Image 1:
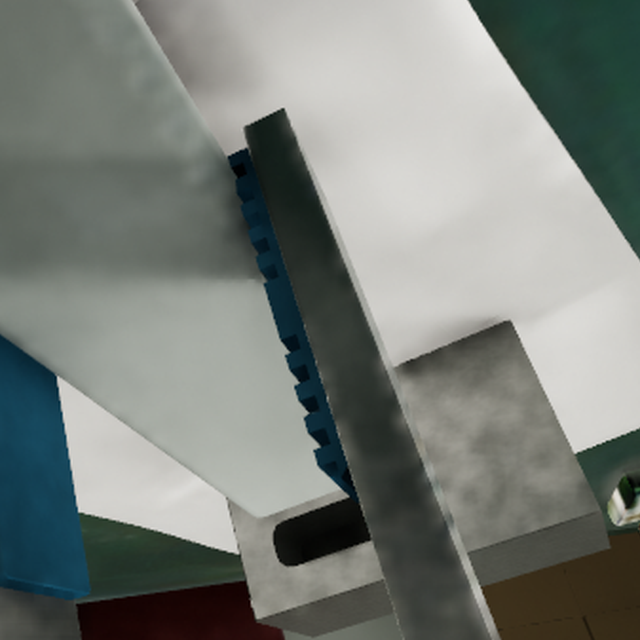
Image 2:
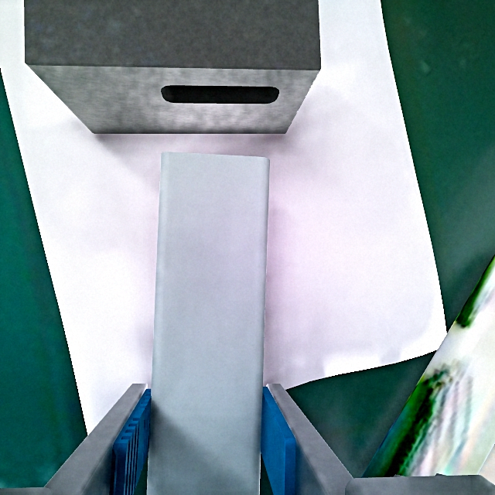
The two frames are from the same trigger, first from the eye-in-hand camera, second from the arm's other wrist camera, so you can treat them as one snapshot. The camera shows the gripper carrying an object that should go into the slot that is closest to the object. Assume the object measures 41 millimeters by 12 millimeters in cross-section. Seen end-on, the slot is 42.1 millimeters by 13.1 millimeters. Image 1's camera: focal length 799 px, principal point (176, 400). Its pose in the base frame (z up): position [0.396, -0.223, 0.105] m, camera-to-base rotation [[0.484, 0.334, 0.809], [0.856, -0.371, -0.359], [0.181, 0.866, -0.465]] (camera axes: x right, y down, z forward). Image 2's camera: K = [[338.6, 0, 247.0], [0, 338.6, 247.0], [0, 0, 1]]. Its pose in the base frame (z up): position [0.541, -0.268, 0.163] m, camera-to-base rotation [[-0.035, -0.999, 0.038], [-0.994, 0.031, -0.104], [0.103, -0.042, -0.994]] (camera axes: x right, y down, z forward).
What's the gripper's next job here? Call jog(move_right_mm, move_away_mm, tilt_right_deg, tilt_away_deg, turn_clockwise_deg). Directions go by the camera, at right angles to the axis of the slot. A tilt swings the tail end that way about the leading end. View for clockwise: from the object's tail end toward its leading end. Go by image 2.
jog(2.6, -8.0, 4, -1, 1)
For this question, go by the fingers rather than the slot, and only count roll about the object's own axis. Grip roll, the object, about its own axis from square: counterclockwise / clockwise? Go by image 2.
counterclockwise
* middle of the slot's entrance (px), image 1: (345, 523)
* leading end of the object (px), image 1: (318, 472)
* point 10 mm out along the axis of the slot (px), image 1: (333, 515)
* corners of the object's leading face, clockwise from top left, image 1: (238, 479), (389, 421), (406, 465), (250, 522)
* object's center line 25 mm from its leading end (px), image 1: (287, 439)
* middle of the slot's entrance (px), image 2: (220, 95)
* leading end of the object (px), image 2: (216, 159)
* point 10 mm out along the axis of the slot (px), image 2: (221, 122)
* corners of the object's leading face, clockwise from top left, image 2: (158, 151), (271, 157), (267, 166), (164, 160)
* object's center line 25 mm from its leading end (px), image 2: (213, 224)
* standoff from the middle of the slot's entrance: 21.0 mm
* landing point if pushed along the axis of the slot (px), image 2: (214, 105)
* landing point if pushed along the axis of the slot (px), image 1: (345, 492)
